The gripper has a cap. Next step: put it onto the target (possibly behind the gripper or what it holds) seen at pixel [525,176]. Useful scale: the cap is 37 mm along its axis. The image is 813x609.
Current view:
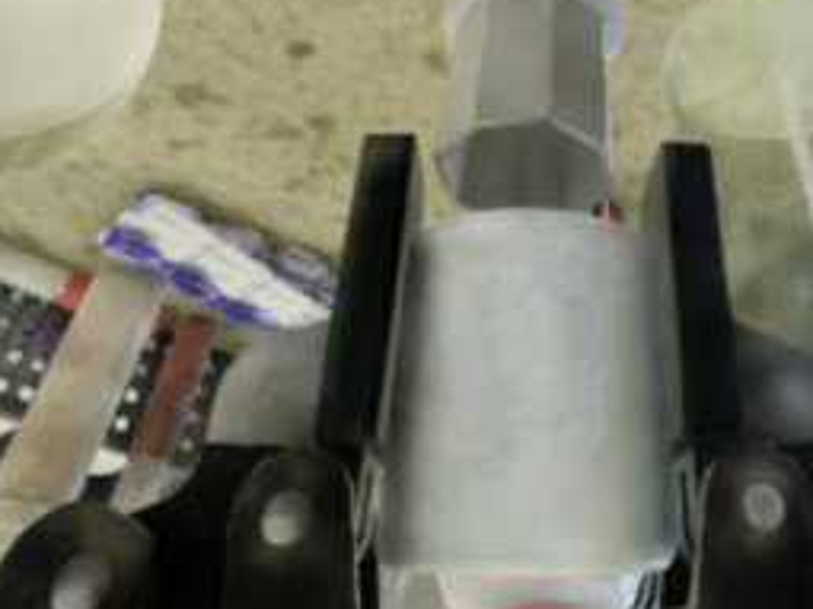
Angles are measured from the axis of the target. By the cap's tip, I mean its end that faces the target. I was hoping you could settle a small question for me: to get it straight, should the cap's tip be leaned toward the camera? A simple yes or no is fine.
No

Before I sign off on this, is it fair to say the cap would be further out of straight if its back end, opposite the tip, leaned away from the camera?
Yes

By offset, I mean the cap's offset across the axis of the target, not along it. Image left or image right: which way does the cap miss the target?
Image right

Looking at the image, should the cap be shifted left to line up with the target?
Yes

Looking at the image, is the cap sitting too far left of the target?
No

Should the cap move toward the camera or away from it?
away
